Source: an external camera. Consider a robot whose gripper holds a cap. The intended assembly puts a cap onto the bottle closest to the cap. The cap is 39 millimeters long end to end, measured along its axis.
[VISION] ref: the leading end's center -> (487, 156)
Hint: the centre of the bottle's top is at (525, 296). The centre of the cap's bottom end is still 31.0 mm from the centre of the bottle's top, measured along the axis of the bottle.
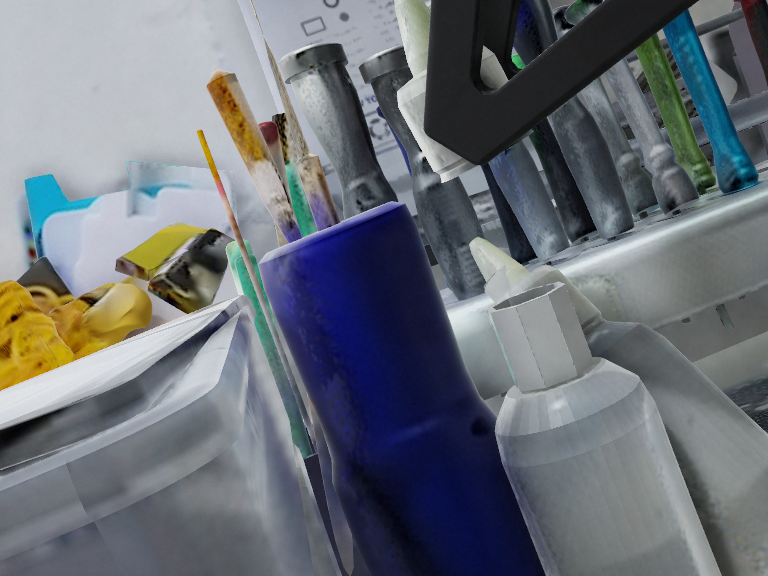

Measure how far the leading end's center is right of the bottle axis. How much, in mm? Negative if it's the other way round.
2.9

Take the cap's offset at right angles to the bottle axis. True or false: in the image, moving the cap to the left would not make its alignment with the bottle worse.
True

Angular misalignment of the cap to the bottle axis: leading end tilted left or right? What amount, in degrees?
right, 8°

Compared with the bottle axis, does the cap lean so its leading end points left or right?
right

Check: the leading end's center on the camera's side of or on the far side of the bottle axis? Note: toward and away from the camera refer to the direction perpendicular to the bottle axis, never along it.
far side

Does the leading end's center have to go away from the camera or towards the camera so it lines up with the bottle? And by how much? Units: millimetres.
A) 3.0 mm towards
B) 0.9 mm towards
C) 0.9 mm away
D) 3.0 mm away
A

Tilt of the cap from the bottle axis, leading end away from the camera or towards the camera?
away

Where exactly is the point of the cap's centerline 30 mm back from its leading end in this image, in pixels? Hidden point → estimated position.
(419, 32)

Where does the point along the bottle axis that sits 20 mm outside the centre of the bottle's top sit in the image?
(492, 210)

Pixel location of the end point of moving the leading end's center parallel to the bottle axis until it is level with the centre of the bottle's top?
(537, 290)
